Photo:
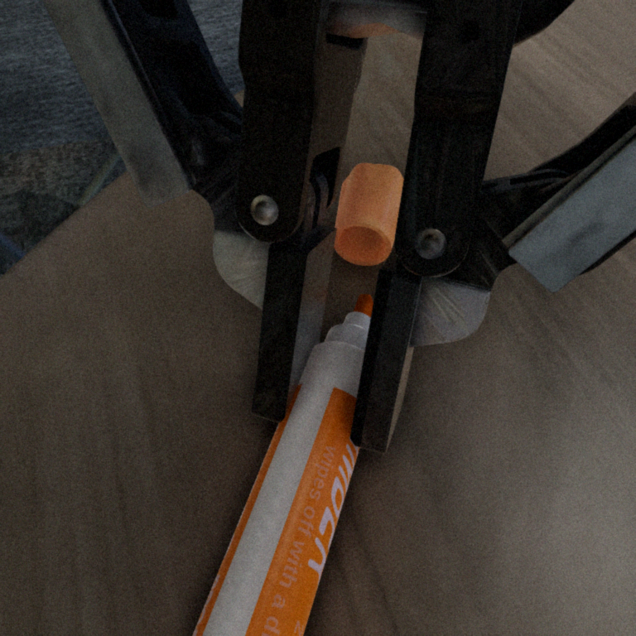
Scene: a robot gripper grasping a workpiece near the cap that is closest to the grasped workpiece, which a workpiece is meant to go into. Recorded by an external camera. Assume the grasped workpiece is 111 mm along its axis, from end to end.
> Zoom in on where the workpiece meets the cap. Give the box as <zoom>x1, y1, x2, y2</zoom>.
<zoom>280, 170, 490, 380</zoom>
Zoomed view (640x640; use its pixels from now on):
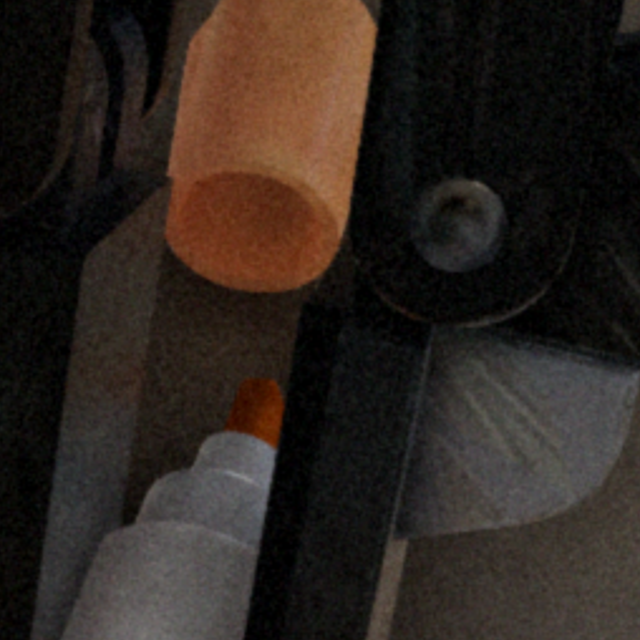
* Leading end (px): [266, 394]
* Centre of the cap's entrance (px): [248, 229]
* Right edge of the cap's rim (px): [321, 247]
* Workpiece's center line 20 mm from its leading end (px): [195, 593]
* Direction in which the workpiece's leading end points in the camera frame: [0.31, -0.76, 0.58]
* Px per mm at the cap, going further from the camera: 8.2
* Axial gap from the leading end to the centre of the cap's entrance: 16.2 mm
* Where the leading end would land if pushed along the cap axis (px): [299, 253]
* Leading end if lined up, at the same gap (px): [210, 370]
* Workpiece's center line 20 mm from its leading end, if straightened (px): [217, 598]
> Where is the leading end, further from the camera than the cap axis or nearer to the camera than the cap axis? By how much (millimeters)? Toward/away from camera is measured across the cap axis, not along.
Further, 1.3 mm
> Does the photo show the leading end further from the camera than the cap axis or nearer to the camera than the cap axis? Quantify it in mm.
Further, 1.3 mm
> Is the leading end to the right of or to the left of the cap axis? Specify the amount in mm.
Right, 4.8 mm
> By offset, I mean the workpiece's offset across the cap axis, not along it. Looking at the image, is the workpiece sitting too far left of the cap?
No
